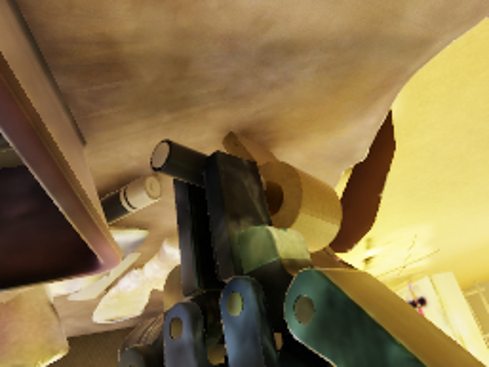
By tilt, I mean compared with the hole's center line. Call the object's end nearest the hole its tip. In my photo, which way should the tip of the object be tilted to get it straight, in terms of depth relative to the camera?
Away from the camera

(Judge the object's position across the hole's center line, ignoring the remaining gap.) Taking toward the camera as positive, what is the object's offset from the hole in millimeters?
3.4 mm

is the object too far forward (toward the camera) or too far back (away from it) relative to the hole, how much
too far forward, 3.4 mm

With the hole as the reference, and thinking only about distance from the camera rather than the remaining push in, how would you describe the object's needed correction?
Further from the camera

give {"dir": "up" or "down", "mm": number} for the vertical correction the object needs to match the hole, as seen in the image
{"dir": "down", "mm": 1.6}

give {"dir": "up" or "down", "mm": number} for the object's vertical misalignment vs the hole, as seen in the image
{"dir": "up", "mm": 1.6}
